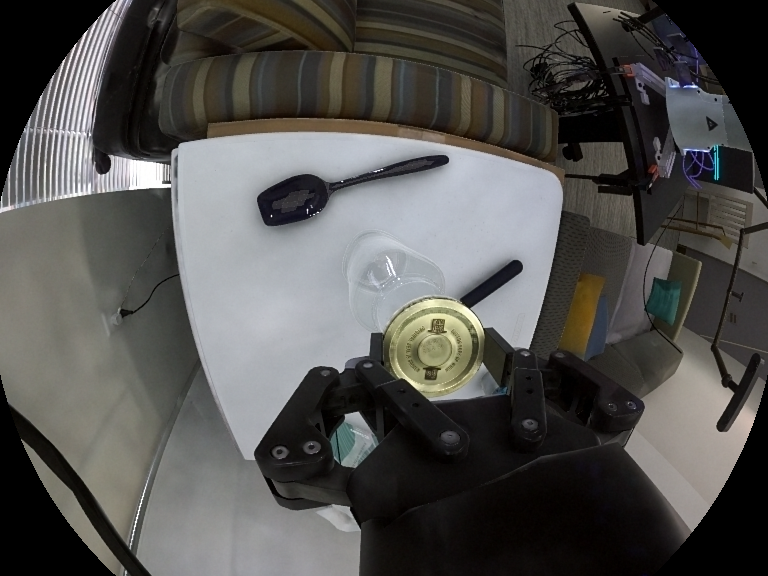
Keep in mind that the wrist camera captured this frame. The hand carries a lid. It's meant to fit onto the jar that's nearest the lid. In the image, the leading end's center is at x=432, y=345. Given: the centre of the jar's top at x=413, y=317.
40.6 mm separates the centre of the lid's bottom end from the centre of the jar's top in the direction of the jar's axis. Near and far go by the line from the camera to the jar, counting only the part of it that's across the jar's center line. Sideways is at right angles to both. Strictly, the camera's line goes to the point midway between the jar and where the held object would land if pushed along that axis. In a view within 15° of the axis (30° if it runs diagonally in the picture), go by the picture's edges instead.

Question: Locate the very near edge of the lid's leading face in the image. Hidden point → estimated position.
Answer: x=404, y=303
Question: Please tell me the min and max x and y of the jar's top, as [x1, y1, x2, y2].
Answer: [375, 280, 449, 349]
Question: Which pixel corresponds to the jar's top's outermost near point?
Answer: x=393, y=288
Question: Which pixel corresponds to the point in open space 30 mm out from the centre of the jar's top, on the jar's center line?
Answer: x=427, y=336
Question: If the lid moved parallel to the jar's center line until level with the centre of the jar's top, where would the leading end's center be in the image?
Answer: x=412, y=317
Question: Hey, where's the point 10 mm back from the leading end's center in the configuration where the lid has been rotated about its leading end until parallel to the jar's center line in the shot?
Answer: x=438, y=353
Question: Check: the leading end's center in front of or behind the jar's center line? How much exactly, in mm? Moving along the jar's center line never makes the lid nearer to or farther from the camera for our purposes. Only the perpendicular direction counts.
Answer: 1 mm in front
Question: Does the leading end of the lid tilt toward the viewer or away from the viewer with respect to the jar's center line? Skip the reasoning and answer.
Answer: Away
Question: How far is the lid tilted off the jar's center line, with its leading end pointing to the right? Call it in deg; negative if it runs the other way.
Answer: 3
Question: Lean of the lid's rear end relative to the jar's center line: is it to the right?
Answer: No
